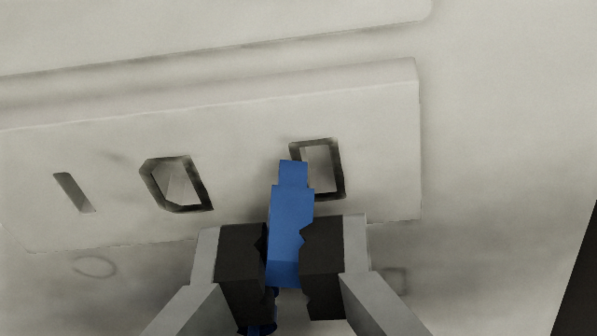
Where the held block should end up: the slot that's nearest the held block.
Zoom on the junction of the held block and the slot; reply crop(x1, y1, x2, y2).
crop(180, 100, 380, 300)
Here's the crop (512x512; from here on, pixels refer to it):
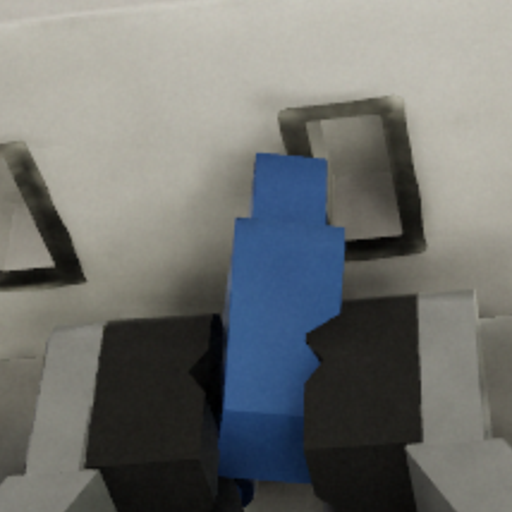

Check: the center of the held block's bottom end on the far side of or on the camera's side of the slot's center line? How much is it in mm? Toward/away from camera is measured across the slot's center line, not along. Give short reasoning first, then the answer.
Leading end at (281, 223), slot at (356, 184)
Gap along the axis ≈ 4.0 mm
Pushed straight in, it lands at (281, 191)
Its miss has a component of 8.0 px away from the camera
Scale that way ≈ 6.65 px/mm
Offset = 8.0 / 6.65 = 1.2 mm
Answer: 1.2 mm to the far side

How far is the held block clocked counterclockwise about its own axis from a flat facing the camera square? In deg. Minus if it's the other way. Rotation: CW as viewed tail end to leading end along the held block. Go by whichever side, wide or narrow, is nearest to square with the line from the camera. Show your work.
Across its leading end, its midline runs from (247, 219) to (315, 226)
Square to the camera, that would run from (246, 221) to (315, 224)
So it's rolled about 5° clockwise
Answer: -5

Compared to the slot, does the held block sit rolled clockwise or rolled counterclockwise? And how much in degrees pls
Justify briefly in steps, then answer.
Across its leading end, its midline runs from (247, 219) to (315, 226)
Matched to the slot, that would run from (247, 226) to (314, 219)
So it's rolled about 16° clockwise
Answer: 16° clockwise

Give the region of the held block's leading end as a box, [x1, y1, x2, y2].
[238, 151, 327, 288]

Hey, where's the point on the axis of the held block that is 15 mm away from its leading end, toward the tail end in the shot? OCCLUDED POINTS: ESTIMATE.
(276, 344)

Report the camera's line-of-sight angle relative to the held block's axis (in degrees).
46
